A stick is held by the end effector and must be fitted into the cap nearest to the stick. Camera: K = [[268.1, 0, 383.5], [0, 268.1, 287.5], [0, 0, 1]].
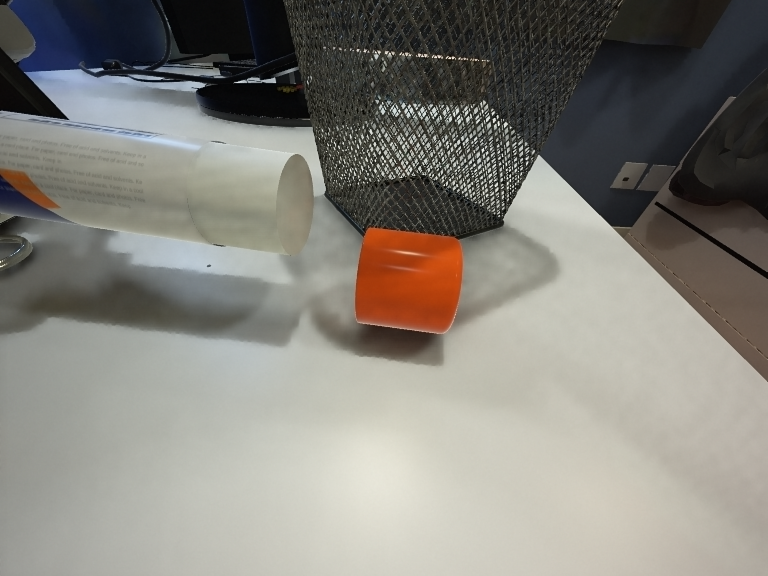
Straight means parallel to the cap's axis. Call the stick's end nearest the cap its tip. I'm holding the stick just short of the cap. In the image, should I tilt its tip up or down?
Up
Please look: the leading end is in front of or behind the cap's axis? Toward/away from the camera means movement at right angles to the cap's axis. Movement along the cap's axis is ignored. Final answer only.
in front
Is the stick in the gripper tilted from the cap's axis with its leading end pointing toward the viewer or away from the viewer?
away
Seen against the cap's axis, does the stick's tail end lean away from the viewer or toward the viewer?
toward
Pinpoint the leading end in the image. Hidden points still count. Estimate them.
[298, 207]
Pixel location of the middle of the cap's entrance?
[364, 275]
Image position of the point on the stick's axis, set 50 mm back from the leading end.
[110, 180]
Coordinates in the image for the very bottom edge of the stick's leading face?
[293, 255]
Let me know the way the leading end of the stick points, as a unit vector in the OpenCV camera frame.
[0.99, 0.15, -0.03]
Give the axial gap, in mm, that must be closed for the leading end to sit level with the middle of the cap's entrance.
18 mm
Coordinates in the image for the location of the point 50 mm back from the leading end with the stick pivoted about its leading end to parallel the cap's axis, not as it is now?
[116, 187]
